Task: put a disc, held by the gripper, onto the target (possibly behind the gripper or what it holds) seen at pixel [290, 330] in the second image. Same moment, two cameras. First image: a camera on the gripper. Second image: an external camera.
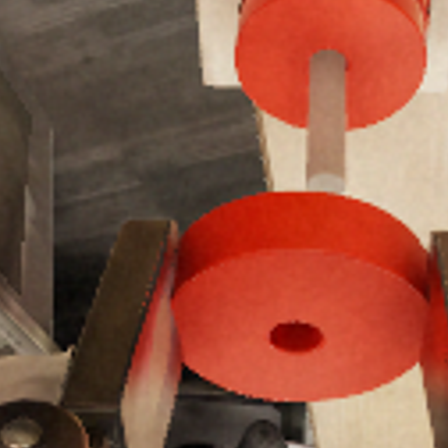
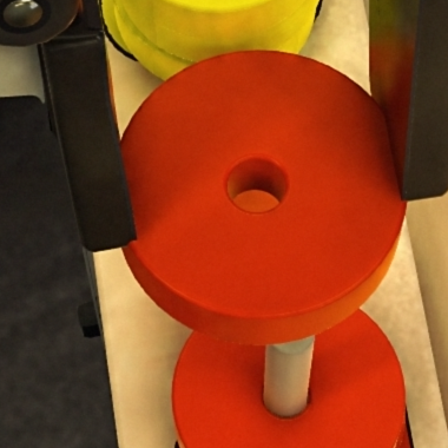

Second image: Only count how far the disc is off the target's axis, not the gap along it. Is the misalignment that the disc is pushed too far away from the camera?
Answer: Yes

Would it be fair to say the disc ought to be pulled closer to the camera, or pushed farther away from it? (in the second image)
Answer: pulled

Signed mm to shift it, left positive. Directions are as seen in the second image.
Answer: -5 mm
